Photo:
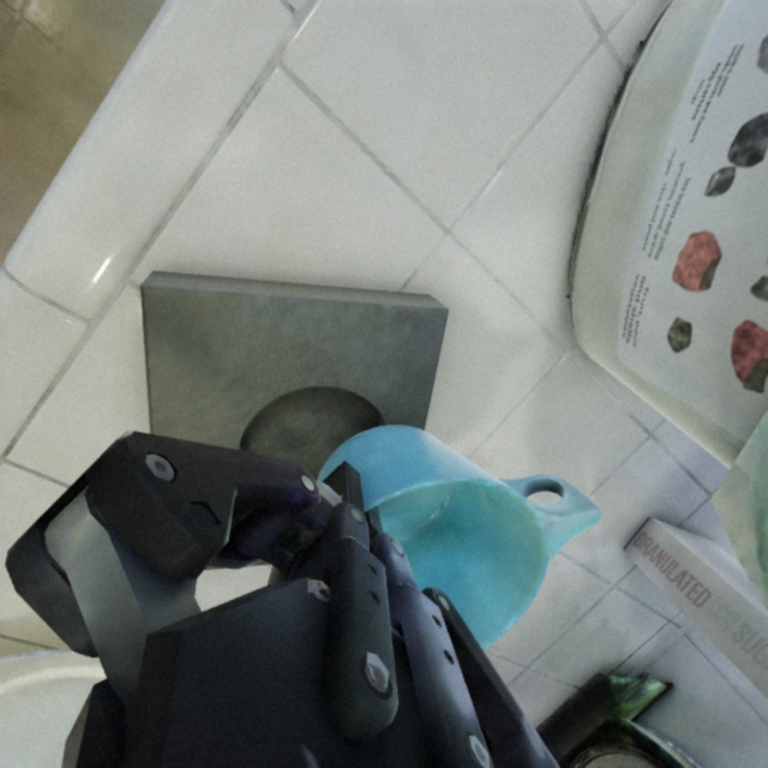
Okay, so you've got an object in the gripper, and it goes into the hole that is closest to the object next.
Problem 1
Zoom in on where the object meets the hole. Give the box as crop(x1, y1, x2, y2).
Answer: crop(180, 270, 560, 650)
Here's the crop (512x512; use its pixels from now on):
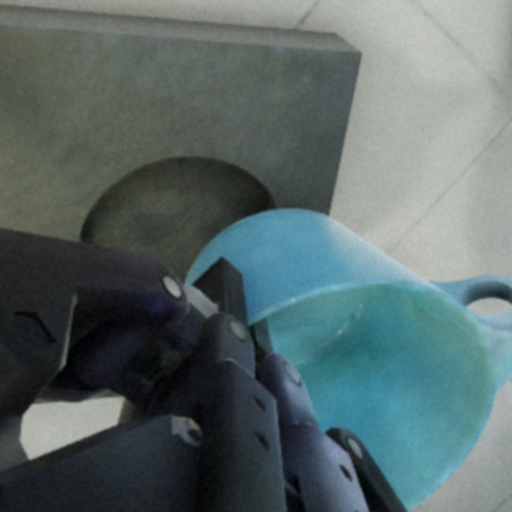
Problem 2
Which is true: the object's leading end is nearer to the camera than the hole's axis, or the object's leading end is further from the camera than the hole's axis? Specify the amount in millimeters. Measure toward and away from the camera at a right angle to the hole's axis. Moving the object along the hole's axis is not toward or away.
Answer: further, 13 mm
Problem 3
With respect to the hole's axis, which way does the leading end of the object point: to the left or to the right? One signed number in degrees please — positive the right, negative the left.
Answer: -0.3
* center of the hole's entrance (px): [184, 248]
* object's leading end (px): [274, 287]
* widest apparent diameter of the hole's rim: 208 px
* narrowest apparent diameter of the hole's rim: 170 px
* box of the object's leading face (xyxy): [182, 206, 360, 358]
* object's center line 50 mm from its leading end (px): [318, 390]
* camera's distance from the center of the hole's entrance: 24.1 cm
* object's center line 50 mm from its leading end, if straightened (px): [317, 391]
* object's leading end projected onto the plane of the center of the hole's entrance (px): [259, 251]
